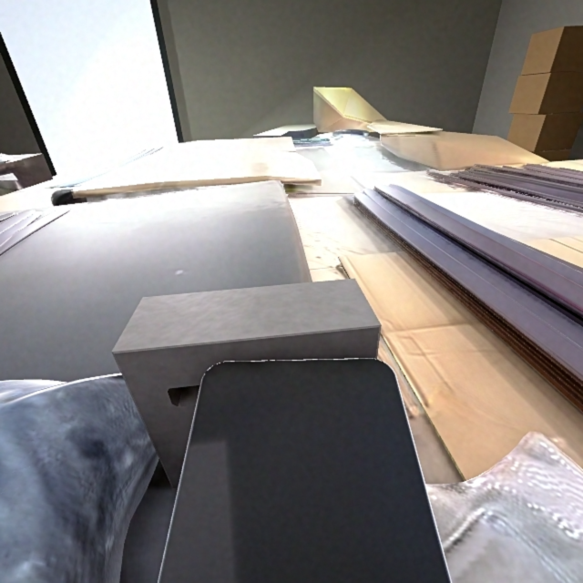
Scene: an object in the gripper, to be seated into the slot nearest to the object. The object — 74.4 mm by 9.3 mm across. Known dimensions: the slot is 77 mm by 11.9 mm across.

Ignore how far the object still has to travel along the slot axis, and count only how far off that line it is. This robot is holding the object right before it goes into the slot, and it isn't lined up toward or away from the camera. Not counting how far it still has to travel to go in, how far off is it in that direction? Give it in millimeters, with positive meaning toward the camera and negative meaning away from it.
+16.1 mm
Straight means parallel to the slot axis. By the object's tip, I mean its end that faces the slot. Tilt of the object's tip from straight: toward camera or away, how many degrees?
Toward, 14°
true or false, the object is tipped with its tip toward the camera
true
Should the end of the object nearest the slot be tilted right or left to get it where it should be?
left
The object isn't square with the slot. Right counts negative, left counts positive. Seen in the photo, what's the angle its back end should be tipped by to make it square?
-6°
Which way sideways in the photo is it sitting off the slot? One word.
right
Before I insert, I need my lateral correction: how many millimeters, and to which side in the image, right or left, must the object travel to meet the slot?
17.3 mm, left
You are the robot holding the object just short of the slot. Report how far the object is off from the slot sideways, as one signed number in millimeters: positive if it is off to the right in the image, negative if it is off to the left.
+17.3 mm
